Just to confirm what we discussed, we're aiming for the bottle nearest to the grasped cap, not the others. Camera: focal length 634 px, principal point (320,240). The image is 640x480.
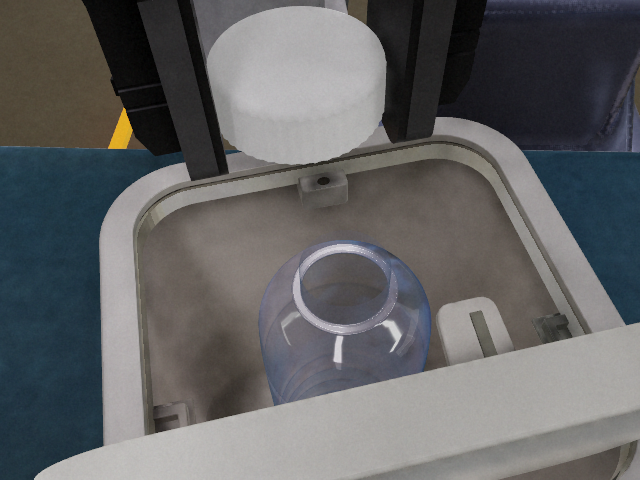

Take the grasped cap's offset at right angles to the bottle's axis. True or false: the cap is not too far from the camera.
True
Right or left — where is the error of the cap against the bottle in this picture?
Left
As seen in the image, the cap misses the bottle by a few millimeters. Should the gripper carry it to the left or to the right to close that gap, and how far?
To the right, 8.8 mm
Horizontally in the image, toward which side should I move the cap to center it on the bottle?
The right.
